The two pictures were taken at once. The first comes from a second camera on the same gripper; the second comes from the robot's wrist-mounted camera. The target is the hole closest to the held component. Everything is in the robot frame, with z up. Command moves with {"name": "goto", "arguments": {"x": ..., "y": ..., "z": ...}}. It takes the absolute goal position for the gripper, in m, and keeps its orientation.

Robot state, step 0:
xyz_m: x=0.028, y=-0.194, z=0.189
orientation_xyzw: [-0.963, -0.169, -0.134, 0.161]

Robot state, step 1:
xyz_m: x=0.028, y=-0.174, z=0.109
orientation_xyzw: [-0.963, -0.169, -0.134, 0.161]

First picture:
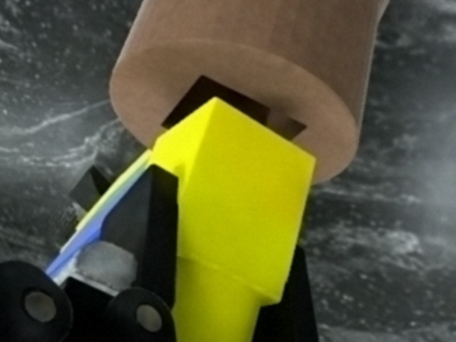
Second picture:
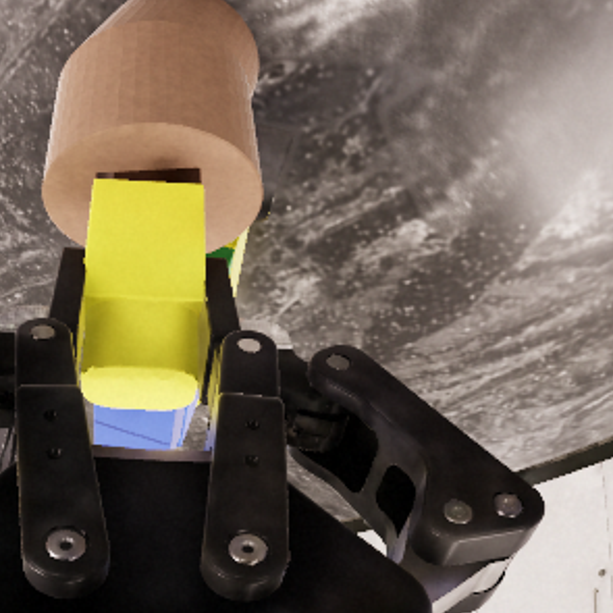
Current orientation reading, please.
[-0.963, -0.169, -0.134, 0.161]
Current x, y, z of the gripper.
x=0.028, y=-0.174, z=0.109
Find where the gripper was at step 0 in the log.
x=0.028, y=-0.194, z=0.189
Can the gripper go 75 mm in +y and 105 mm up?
{"name": "goto", "arguments": {"x": 0.028, "y": -0.099, "z": 0.214}}
